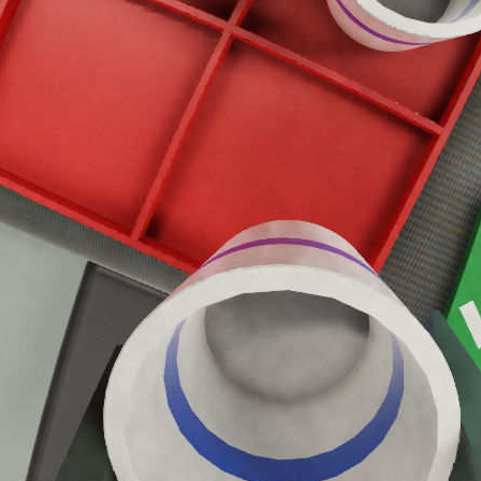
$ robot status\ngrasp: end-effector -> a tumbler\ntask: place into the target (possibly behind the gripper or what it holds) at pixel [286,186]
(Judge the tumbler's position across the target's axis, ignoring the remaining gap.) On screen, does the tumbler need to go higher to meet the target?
Yes
